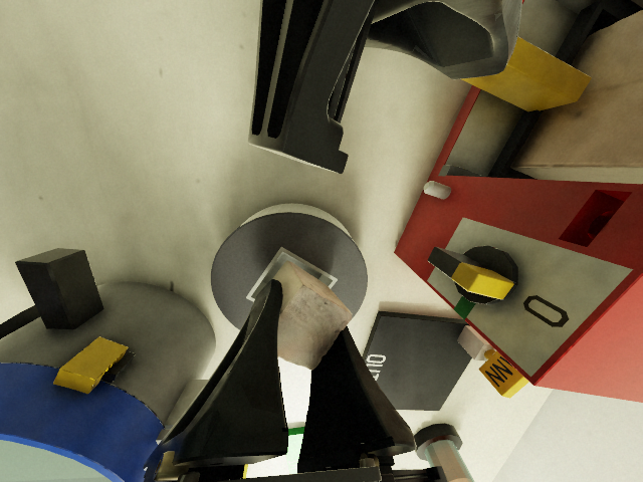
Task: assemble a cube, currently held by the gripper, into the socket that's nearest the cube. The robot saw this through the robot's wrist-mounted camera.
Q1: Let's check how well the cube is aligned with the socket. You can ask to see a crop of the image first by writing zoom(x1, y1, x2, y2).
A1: zoom(210, 240, 350, 380)
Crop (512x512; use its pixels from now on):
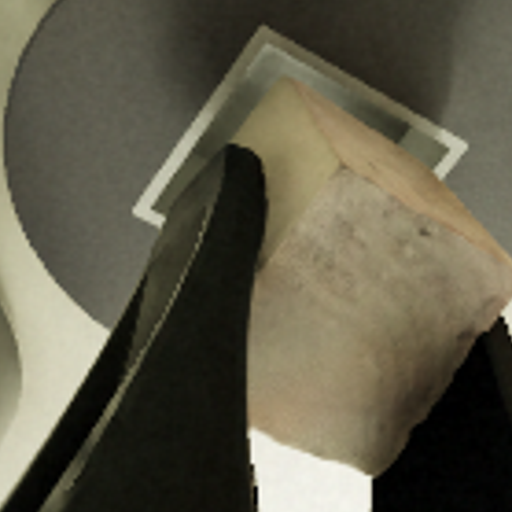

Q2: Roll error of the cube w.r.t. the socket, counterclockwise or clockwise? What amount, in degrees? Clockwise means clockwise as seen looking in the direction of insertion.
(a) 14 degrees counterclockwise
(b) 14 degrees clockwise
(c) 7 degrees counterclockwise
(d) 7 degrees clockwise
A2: d

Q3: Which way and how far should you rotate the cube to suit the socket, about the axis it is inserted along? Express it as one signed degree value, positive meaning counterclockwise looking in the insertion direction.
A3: +7°

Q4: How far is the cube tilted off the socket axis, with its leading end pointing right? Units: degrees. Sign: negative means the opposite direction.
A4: -15

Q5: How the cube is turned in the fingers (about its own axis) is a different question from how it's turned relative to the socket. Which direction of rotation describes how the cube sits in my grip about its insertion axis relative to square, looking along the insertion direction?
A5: Clockwise

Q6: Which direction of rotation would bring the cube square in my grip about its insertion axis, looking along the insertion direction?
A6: Counterclockwise

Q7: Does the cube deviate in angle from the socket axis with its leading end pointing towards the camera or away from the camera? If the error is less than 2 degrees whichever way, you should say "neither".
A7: away

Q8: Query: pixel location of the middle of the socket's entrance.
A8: (300, 178)

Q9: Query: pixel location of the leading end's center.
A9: (298, 202)

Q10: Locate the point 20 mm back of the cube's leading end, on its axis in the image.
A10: (324, 257)

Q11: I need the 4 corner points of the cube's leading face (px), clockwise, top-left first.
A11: (281, 68), (429, 165), (314, 322), (149, 243)

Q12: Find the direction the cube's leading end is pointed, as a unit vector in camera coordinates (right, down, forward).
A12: [-0.36, -0.21, 0.91]

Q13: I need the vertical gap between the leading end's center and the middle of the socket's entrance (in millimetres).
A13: 8.0

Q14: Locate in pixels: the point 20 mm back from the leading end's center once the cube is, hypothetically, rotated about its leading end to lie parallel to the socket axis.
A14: (290, 275)

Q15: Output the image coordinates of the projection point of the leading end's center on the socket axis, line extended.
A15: (298, 202)

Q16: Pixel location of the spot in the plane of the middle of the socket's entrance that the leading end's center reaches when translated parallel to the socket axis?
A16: (301, 178)

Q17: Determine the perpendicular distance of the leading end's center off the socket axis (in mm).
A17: 0.2
